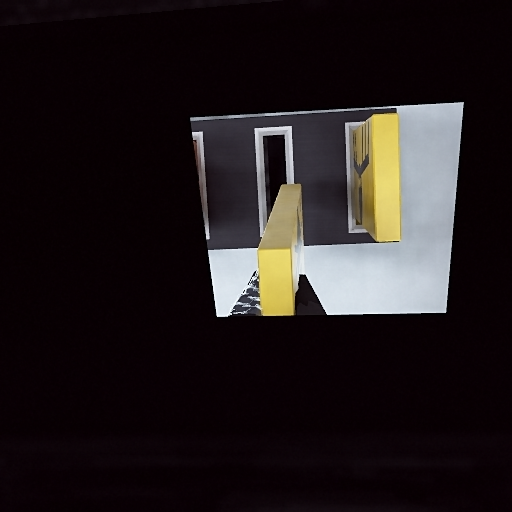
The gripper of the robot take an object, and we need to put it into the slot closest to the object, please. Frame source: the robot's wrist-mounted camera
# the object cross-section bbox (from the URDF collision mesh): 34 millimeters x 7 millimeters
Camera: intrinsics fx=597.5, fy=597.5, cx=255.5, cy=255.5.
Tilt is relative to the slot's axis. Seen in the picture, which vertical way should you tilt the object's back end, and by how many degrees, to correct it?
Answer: Up, 7°
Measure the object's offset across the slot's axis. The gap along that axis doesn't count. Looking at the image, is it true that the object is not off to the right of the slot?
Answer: No
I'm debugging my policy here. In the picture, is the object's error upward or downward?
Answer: Downward
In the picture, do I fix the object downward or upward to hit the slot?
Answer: Fix it upward in the picture.
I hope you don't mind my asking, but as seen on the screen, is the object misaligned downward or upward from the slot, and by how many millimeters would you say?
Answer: Downward, 16.9 mm
